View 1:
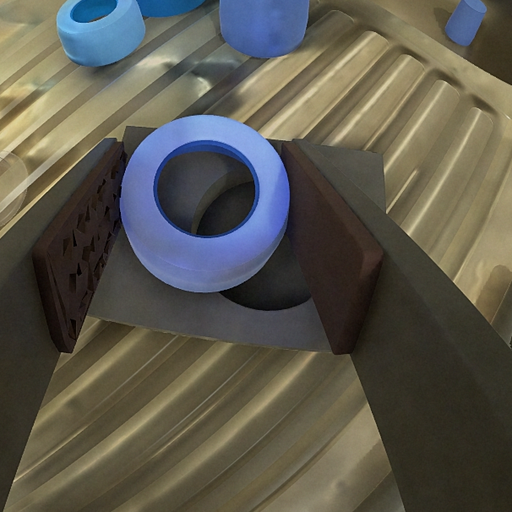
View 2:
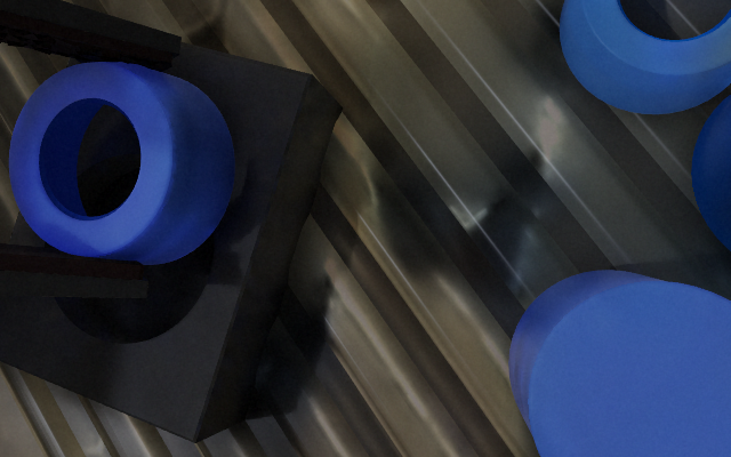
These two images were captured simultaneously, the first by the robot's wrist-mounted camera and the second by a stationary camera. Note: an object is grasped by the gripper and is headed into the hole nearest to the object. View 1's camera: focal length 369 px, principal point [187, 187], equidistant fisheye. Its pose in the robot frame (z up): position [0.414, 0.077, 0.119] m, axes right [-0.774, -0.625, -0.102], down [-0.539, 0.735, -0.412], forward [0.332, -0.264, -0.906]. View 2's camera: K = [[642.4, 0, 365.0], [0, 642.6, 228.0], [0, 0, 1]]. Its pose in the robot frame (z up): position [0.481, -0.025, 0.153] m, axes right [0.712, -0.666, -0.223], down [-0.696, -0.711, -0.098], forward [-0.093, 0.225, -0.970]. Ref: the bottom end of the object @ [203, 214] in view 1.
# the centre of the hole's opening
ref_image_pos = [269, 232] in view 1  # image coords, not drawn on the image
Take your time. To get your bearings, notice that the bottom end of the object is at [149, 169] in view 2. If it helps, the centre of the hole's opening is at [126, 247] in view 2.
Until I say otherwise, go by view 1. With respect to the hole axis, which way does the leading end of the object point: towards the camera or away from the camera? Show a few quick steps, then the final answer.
If it were straight, the object would be seen about 20° from end-on
It's seen about 18° from end-on
Its back end leans 20 - 18 = 2° towards the camera, so its leading end points away from the camera
Answer: Away
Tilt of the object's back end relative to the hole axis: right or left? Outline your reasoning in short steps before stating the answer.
Leading end at [203, 214]
20 mm back along its center line: [206, 187]
If it were straight, that would be at [198, 184]
The difference has a component of 8.2 px right
At about 4.28 px/mm, that's 8.2 / 4.28 = 1.9 mm
Its back end leans asin(1.9 / 20) = 5° that way, so its leading end points left
Answer: Right
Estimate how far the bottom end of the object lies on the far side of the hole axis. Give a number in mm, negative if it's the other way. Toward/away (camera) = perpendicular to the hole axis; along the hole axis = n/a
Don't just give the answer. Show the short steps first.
View 1: leading end at [203, 214], hole at [269, 232]
View 2: leading end at [149, 169], hole at [126, 247]
Let g be the gap along the axis, d the offset away from view 1's camera, and s the offset to the right in view 1
s ≈ -19.1 mm
In view 1 it looks -1.5 mm out along the axis: 0.32 g + 0.91 d + 0.27 s = -1.5
In view 2 it looks -2.6 mm out along the axis: 0.55 g - 0.83 d + 0.11 s = -2.6
Solving: g = 3.4 mm, d = 2.8 mm
Answer: 2.8
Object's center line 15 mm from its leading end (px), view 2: [107, 162]
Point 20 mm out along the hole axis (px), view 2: [70, 240]
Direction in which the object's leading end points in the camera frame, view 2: [0.27, 0.01, 0.96]
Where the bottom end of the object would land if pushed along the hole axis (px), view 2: [157, 172]
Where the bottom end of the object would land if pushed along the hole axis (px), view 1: [204, 218]
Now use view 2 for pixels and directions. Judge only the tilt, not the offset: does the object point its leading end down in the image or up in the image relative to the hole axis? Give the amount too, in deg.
5° up
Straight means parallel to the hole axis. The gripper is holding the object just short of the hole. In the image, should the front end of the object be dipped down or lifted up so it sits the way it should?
down
